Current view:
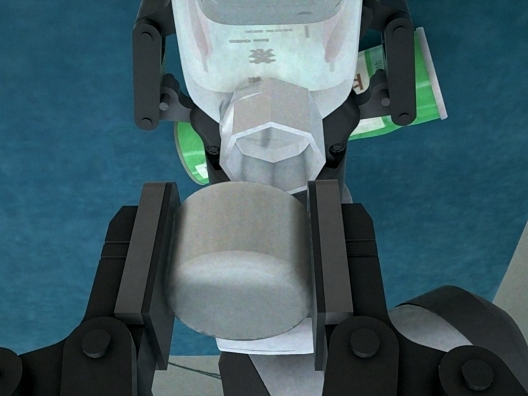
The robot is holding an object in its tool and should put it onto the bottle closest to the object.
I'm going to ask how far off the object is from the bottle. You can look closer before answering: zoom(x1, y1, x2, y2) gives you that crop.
zoom(140, 70, 410, 340)
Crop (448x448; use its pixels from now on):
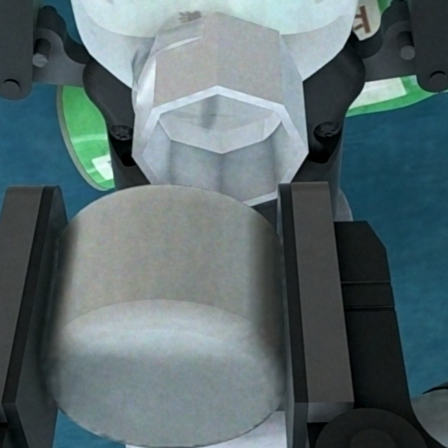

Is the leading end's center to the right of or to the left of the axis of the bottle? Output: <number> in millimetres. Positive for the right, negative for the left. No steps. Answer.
-6.6

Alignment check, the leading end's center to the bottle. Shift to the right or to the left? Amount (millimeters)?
6.6 mm right

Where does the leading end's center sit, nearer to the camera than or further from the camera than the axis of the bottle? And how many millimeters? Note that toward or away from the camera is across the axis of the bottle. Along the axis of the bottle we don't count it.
4.1 mm further

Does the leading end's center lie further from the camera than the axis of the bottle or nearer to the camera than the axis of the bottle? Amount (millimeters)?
4.1 mm further

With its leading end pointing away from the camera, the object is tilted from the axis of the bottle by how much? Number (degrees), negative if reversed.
0.2

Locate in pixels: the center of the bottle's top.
[219, 154]

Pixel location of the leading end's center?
[171, 263]

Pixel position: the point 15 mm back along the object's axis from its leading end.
[166, 351]

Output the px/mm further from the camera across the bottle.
4.8

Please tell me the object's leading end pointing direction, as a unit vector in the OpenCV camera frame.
[0.02, -0.73, 0.69]

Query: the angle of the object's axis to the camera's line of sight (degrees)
49.6

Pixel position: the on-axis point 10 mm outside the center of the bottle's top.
[219, 202]

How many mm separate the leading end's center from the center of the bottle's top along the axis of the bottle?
18.2 mm

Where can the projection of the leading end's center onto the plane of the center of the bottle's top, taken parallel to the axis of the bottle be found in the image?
[175, 172]

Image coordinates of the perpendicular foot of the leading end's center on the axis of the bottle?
[219, 245]

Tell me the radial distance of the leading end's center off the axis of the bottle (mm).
7.7
